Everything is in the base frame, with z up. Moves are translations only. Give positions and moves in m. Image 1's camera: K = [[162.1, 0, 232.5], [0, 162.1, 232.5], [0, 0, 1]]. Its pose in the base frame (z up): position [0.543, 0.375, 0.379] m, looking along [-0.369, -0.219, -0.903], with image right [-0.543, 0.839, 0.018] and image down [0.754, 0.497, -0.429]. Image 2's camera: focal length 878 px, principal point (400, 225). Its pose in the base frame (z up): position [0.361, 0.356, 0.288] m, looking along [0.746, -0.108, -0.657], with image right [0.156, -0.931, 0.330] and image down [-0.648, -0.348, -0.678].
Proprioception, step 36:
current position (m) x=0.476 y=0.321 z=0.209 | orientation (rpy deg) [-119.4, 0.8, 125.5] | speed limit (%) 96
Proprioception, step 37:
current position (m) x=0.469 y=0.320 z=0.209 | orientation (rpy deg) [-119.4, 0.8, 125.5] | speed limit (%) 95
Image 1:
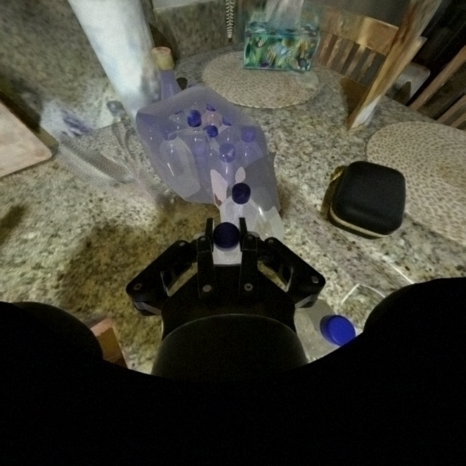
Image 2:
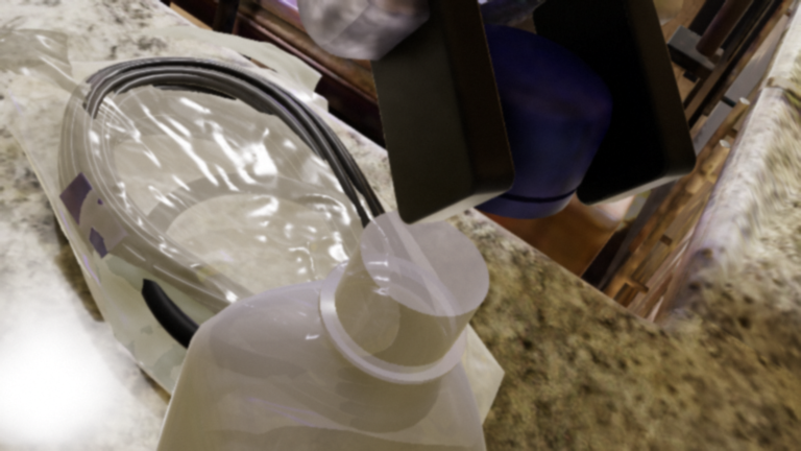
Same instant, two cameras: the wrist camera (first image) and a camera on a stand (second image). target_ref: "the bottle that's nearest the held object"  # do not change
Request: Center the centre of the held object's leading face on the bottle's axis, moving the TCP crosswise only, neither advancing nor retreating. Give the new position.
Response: x=0.468 y=0.322 z=0.209

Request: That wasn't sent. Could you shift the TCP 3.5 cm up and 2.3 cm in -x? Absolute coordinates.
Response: x=0.446 y=0.320 z=0.244

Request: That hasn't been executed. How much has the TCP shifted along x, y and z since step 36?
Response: x=-0.007 y=-0.001 z=0.000
